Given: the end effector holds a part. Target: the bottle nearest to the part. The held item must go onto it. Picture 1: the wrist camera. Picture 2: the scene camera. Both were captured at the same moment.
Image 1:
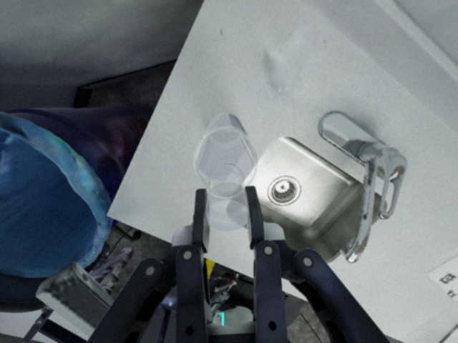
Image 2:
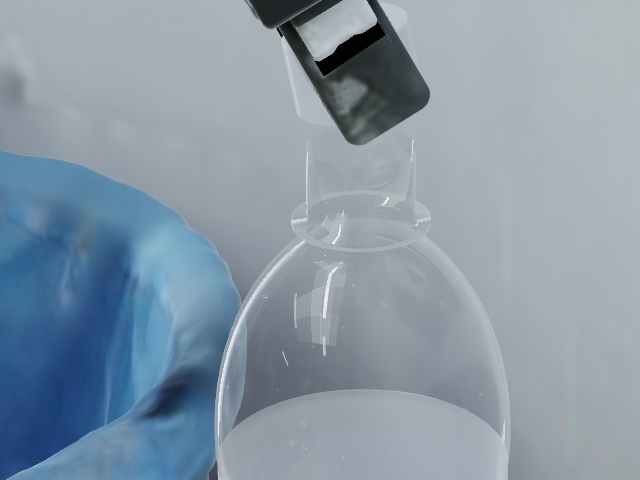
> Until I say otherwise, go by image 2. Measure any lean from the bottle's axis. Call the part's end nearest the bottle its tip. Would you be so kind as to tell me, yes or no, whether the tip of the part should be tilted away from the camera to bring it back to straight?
No
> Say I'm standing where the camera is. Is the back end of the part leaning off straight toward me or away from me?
Toward
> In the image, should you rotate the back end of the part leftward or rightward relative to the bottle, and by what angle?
Rightward, 10.5°
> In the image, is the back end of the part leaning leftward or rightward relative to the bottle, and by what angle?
Leftward, 10.5°
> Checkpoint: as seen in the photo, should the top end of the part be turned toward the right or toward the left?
right
